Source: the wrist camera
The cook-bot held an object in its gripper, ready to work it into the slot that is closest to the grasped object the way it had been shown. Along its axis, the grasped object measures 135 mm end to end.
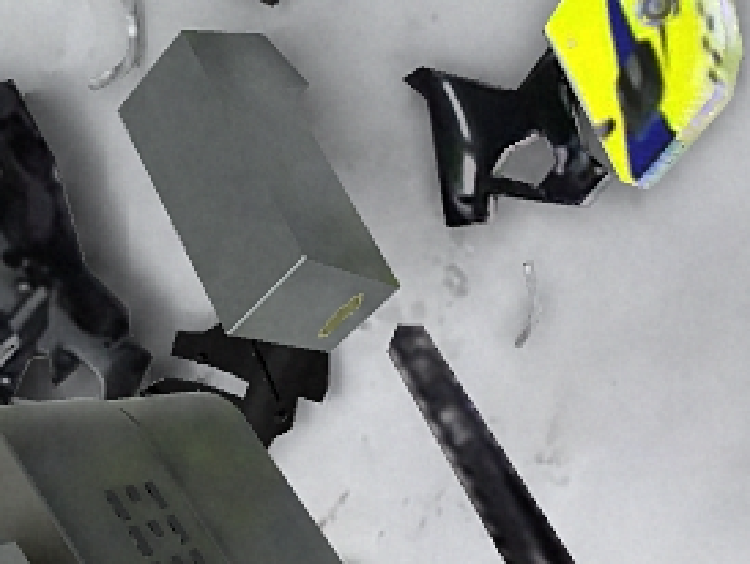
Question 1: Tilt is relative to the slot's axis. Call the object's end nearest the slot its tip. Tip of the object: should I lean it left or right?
Right.

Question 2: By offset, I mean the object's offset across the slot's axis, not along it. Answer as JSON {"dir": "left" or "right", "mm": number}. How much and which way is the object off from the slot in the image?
{"dir": "right", "mm": 10}
